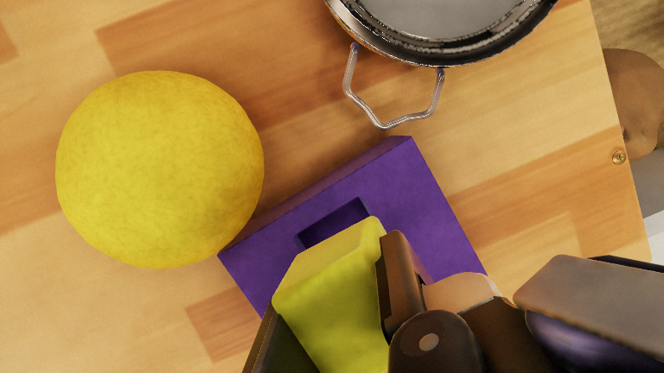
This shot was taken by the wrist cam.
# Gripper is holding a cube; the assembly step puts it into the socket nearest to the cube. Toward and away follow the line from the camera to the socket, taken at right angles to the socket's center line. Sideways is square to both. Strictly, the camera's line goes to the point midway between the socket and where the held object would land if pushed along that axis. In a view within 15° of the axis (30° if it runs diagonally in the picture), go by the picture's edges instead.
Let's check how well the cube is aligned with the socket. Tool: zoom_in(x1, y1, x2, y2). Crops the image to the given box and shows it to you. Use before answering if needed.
zoom_in(200, 110, 450, 360)
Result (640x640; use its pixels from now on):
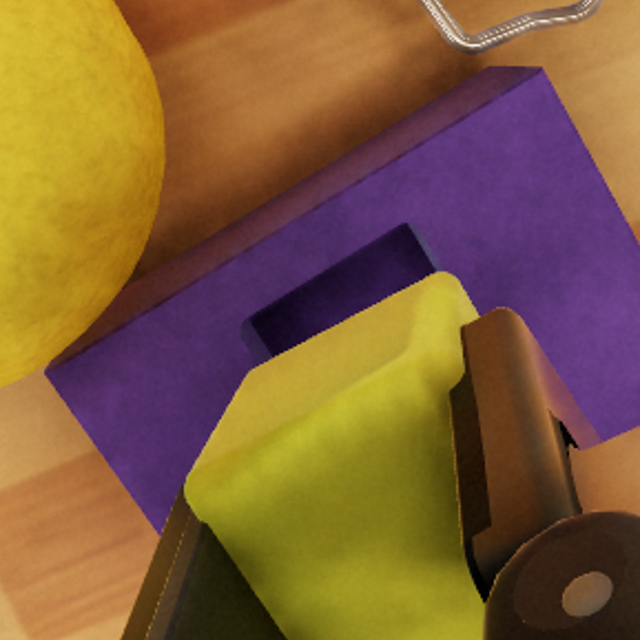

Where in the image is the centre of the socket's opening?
(375, 356)

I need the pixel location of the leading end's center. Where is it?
(403, 418)

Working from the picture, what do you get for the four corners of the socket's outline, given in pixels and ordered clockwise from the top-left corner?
(233, 326), (412, 216), (512, 384), (340, 490)

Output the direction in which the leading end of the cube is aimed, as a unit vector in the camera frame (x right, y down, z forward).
[0.12, -0.19, 0.97]

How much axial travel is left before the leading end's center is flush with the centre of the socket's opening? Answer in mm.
25.0 mm

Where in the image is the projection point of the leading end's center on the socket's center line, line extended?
(405, 421)

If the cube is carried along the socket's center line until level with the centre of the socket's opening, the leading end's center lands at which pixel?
(374, 353)

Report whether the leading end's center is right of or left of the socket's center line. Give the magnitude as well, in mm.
0.1 mm left

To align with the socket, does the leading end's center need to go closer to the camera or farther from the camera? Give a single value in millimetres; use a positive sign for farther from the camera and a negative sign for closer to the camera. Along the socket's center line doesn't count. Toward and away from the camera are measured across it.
0.5

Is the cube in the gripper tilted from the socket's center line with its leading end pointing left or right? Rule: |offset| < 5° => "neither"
right

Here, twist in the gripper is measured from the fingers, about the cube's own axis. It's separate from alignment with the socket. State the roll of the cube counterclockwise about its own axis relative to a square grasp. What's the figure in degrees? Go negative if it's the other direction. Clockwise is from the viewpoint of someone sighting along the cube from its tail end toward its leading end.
-2
